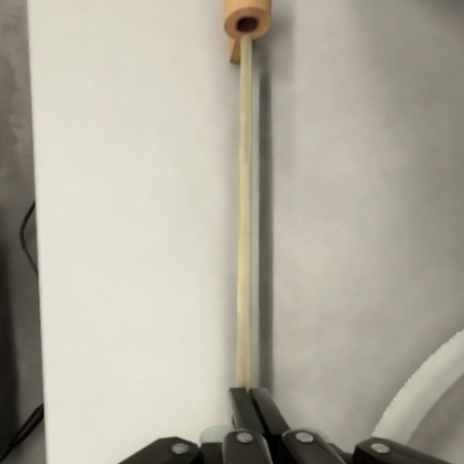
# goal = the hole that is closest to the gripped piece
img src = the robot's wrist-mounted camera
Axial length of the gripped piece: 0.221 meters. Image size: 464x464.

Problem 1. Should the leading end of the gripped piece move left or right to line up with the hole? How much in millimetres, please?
Right, 0.2 mm
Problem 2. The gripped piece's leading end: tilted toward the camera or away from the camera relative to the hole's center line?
Away
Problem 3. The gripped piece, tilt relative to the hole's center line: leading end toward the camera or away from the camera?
Away
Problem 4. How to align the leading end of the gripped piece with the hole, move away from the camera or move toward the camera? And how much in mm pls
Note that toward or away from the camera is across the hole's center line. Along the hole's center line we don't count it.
Toward, 3.4 mm
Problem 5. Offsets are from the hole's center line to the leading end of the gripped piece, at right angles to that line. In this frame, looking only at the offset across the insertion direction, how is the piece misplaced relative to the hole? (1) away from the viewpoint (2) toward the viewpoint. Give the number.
1
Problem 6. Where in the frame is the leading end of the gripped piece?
(246, 37)
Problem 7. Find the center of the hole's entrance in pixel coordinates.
(247, 24)
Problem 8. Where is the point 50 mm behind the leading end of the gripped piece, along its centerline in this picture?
(245, 172)
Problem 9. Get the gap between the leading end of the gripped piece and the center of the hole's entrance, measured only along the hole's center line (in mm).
2.2 mm
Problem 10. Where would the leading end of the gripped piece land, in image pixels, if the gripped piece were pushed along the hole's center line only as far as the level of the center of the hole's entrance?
(246, 31)
